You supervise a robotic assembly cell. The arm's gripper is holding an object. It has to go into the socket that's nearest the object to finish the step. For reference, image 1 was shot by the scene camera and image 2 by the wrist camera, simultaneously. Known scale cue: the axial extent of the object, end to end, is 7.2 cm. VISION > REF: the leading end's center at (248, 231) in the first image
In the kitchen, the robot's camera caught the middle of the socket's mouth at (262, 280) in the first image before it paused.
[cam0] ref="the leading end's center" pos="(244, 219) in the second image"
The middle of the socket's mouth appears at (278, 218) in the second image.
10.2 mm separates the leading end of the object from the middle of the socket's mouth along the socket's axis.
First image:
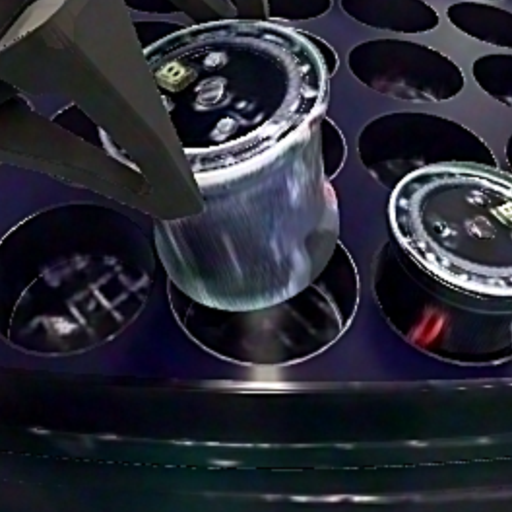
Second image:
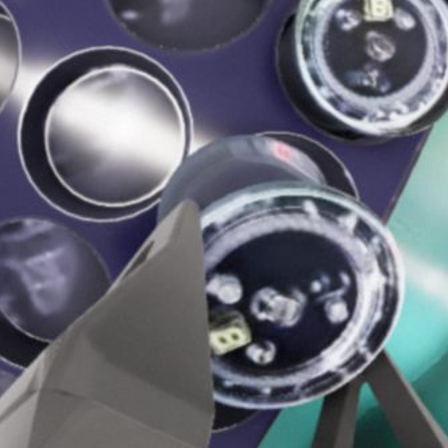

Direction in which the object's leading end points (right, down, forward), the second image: [-0.16, -0.44, 0.89]
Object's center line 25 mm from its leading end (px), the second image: (255, 243)
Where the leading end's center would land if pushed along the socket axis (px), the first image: (248, 249)
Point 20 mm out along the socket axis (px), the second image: (289, 226)

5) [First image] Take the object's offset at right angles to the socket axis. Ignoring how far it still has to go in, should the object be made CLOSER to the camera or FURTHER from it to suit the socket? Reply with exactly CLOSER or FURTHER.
CLOSER

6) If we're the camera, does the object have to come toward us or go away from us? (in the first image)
toward us
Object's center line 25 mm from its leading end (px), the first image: (236, 189)

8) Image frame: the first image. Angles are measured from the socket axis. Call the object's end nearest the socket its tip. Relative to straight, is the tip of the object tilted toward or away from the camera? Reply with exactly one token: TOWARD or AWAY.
AWAY

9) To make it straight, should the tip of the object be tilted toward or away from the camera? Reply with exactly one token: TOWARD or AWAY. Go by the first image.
TOWARD
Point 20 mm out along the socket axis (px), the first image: (263, 244)
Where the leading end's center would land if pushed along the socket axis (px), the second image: (241, 215)

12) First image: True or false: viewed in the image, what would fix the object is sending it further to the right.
True

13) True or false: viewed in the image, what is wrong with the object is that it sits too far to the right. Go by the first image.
False
